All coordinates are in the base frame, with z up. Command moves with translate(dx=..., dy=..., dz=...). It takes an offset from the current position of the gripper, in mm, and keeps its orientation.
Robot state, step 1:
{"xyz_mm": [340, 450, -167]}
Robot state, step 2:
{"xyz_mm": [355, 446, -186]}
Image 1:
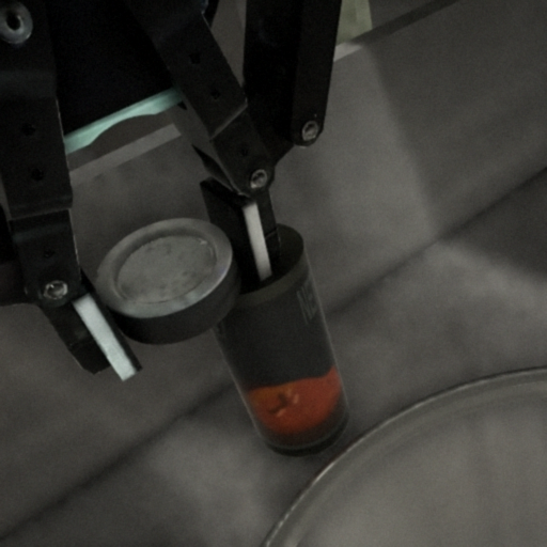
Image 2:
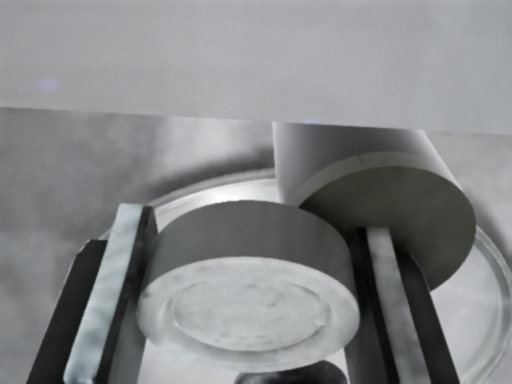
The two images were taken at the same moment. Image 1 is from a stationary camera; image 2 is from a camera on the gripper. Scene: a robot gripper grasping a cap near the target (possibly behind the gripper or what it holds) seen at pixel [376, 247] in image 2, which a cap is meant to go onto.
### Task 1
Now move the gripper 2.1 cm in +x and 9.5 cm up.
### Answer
translate(dx=21, dy=0, dz=95)
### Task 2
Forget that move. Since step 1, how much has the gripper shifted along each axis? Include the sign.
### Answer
[15, -4, -19]
